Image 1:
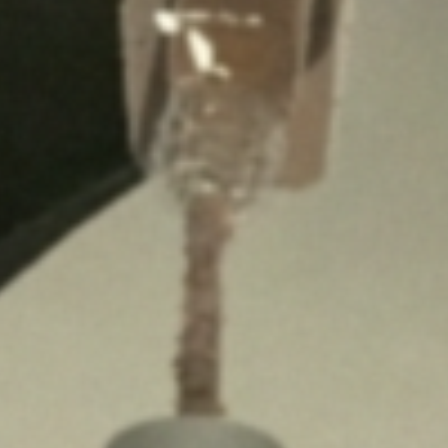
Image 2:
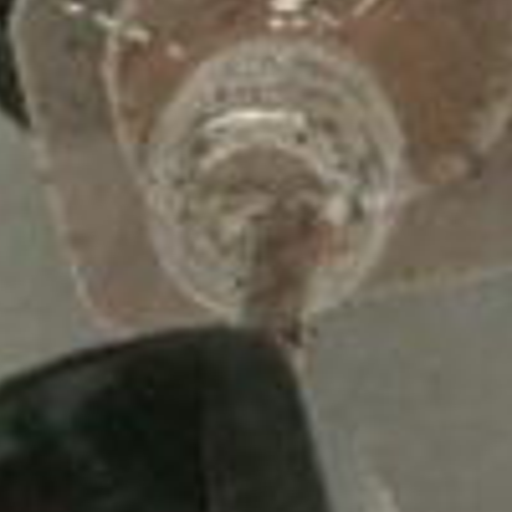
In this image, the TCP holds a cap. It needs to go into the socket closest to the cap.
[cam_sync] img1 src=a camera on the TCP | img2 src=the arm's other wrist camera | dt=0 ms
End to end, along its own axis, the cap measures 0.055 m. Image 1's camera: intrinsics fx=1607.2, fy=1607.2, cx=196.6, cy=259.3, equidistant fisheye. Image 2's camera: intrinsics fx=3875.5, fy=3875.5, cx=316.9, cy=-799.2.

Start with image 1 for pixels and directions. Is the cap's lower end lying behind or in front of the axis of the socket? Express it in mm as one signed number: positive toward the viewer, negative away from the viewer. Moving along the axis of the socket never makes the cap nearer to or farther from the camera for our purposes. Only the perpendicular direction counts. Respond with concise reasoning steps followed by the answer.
Image 1: leading end at (208, 196), socket at (209, 197)
Image 2: leading end at (300, 222), socket at (262, 214)
Let g be the gap along the axis, d the offset away from image 1's camera, and s the offset to the right in image 1
s ≈ 0.0 mm
In image 1 it looks -0.1 mm out along the axis: 0.81 g + 0.58 d = -0.1
In image 2 it looks 1.7 mm across the axis (right is positive): -0.9 d + 0.43 s = 1.7
Solving: g = 1.2 mm, d = -1.9 mm
Answer: 1.9
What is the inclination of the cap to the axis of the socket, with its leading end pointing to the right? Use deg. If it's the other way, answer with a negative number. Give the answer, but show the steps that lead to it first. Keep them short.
Leading end at (208, 196)
20 mm back along its center line: (199, 399)
If it were straight, that would be at (173, 397)
The difference has a component of 26.1 px to the right
At about 12.46 px/mm, that's 26.1 / 12.46 = 2.1 mm
Its tail end leans asin(2.1 / 20) = 6° that way, so its leading end points to the left
Answer: -6
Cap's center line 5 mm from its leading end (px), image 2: (287, 281)
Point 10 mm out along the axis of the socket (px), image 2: (230, 311)
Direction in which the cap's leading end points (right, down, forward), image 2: [0.11, -0.26, 0.96]
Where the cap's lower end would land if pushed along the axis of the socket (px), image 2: (304, 210)
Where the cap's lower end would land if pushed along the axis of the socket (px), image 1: (210, 184)
